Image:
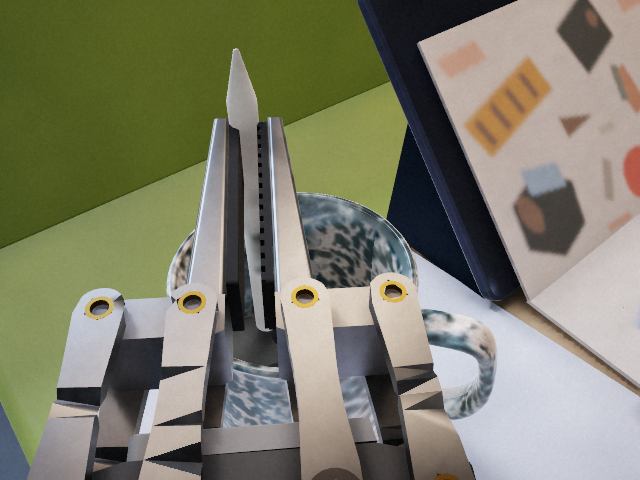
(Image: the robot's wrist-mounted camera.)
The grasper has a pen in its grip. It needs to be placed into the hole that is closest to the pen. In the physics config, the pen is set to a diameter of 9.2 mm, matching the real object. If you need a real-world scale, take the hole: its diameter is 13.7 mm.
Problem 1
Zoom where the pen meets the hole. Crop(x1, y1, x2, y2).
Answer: crop(200, 260, 310, 370)
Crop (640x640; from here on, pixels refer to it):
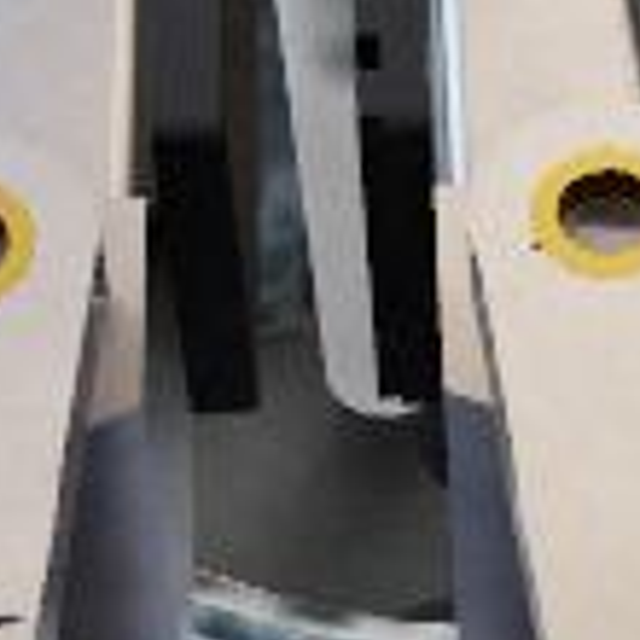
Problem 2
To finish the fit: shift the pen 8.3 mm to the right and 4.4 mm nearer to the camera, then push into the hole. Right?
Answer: Not yet. Swing the pen's top 4° further from the camera, pivoting on its leading end. Then make that move, and slide it straight in.
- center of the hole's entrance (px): (507,431)
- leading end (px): (389,380)
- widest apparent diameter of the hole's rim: 184 px
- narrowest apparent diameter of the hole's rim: 145 px
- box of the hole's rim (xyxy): [416, 359, 597, 505]
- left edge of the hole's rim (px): (414,441)
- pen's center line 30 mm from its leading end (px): (360,122)
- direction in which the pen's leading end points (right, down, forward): [0.00, 0.69, 0.73]
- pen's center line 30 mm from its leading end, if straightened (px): (358,101)
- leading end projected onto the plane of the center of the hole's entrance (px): (391,397)
